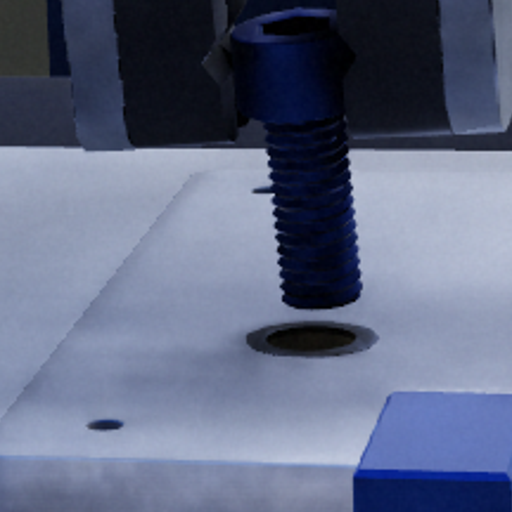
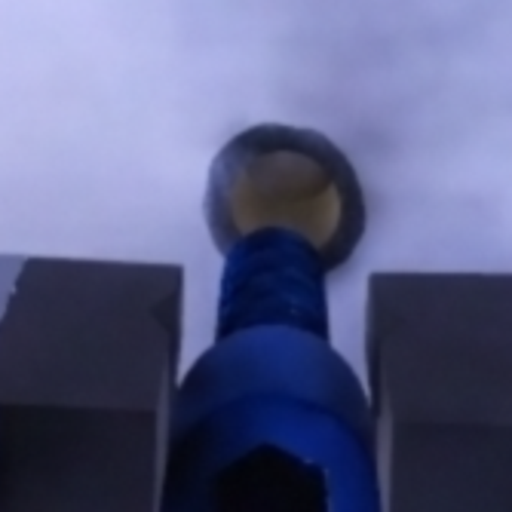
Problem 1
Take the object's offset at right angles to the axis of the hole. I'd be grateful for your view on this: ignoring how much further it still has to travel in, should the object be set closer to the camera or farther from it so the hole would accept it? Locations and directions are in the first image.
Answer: closer

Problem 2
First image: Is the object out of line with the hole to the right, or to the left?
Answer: right

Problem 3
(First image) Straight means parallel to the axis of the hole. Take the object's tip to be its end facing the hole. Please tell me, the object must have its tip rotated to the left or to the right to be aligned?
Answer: To the left.

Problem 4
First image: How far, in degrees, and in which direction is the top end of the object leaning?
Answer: 4° to the left

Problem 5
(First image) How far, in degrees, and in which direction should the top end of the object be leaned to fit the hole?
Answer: 4° to the right

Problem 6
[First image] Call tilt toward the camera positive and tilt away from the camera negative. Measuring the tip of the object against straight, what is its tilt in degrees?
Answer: -4°

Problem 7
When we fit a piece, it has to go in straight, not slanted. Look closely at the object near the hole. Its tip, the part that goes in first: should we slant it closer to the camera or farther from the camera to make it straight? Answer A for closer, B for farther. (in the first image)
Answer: A

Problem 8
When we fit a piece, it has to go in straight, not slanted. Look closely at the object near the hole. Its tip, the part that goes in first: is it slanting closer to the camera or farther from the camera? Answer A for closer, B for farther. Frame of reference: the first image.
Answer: B
